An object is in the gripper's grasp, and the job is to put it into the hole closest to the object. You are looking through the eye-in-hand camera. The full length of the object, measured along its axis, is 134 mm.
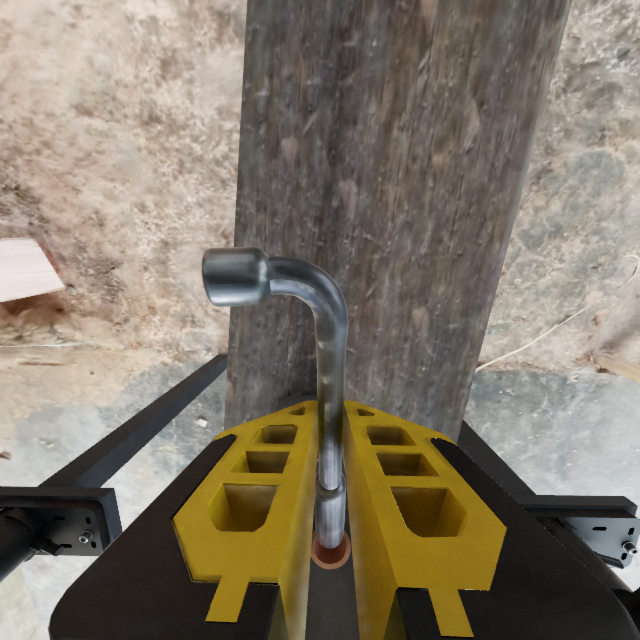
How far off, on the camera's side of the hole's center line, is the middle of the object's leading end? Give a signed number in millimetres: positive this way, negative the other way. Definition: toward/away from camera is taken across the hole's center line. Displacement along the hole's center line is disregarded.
-4.1
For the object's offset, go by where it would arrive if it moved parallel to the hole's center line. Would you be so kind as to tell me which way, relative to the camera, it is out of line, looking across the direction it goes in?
Away from the camera
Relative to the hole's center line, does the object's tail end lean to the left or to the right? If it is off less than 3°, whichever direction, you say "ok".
ok
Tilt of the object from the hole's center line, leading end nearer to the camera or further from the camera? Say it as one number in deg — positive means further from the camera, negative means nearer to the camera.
13
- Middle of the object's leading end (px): [329, 531]
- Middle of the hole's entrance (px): [329, 544]
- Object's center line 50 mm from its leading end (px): [328, 461]
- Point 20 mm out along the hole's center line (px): [329, 509]
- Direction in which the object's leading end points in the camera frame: [0.03, 0.92, 0.39]
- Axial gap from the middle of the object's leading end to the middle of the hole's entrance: 2.2 mm
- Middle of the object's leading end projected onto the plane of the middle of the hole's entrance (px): [329, 534]
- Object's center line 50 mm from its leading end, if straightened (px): [329, 440]
